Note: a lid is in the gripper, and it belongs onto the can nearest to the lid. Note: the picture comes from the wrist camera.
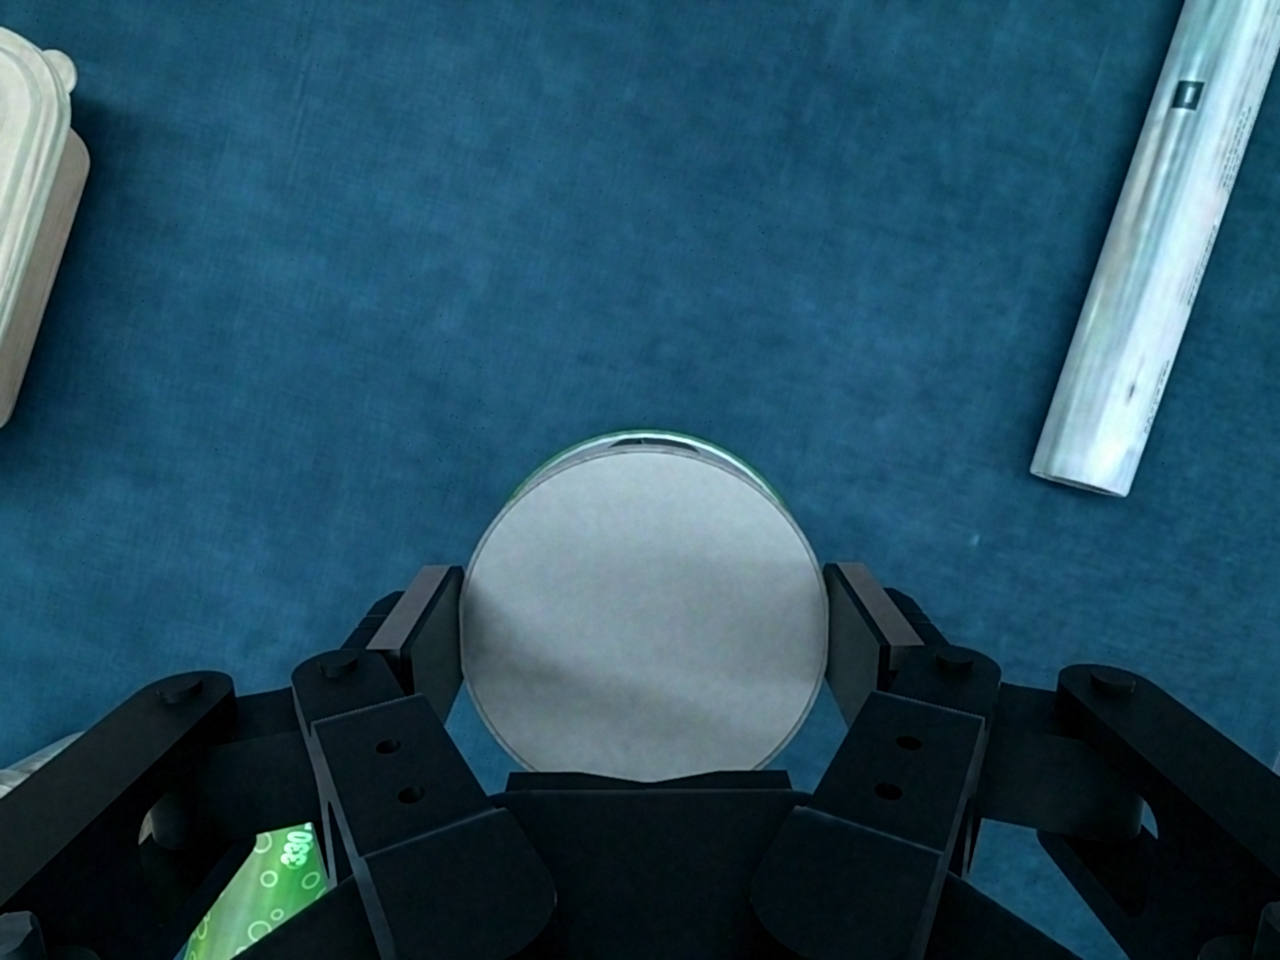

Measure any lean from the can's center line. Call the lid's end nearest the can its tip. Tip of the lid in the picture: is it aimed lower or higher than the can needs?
higher
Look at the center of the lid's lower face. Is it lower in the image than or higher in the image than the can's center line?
lower
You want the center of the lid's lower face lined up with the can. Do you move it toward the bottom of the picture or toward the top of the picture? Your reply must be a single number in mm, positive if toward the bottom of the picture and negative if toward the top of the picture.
-4
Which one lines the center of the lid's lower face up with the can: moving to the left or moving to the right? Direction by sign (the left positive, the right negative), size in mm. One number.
0
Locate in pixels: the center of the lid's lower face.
(643, 622)
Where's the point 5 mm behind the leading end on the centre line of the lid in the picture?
(643, 630)
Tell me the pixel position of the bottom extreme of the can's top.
(644, 763)
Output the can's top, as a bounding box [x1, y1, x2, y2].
[476, 429, 814, 763]
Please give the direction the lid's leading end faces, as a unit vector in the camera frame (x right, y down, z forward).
[0.00, -0.12, 0.99]
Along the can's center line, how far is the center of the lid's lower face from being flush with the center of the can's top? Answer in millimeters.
Unclear from nearly end-on: about 0 to 16 mm. A look from the side would settle it.
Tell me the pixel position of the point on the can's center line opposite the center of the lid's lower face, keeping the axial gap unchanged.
(644, 604)
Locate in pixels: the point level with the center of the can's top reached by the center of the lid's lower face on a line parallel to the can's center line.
(644, 616)
